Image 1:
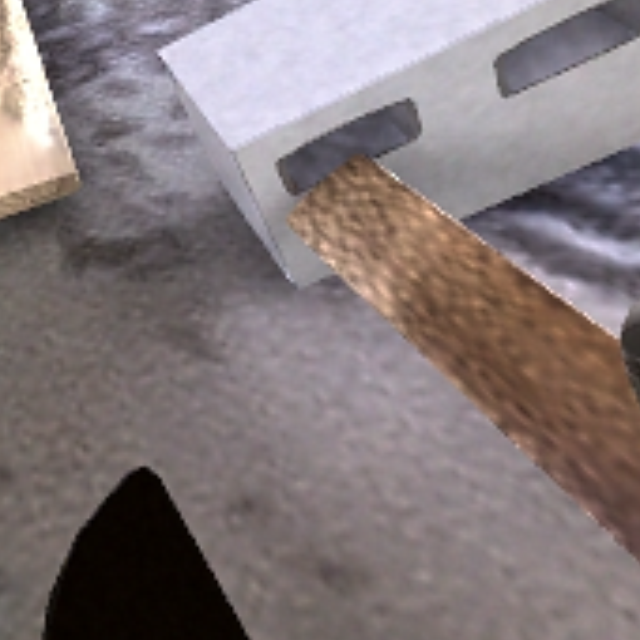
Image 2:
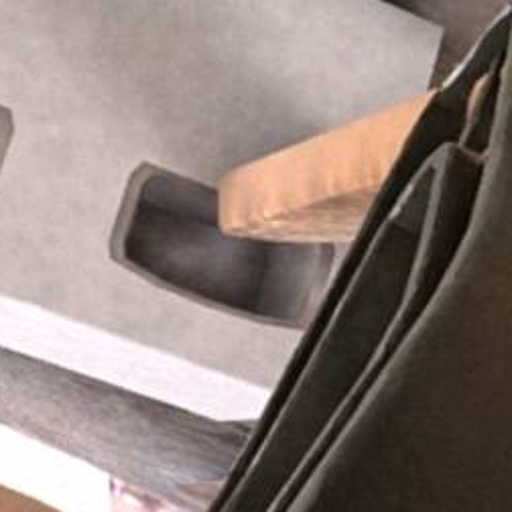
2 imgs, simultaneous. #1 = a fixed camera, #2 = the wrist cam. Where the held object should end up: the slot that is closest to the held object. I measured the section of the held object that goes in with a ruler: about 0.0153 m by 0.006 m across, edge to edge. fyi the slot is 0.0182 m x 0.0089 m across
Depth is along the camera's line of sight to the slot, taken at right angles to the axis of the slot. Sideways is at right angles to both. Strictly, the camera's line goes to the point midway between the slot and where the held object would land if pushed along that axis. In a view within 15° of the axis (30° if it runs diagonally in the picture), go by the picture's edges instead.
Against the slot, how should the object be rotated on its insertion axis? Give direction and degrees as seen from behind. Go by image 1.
Clockwise 18°
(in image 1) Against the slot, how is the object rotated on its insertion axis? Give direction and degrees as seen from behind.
Anticlockwise 18°
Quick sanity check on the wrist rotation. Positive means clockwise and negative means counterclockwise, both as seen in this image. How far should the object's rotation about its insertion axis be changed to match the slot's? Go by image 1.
18°
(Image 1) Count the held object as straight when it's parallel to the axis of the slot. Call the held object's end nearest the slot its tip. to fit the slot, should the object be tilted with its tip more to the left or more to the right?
right
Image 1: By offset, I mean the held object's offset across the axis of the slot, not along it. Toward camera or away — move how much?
4.5 mm toward the camera.
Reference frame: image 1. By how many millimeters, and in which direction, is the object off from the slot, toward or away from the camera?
4.5 mm away from the camera
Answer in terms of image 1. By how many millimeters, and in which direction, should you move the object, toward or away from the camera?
4.5 mm toward the camera
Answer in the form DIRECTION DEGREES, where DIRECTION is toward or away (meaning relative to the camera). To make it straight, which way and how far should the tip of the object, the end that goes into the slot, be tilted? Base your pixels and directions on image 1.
toward 2
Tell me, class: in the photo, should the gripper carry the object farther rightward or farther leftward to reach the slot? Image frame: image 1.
It should carry it farther rightward.
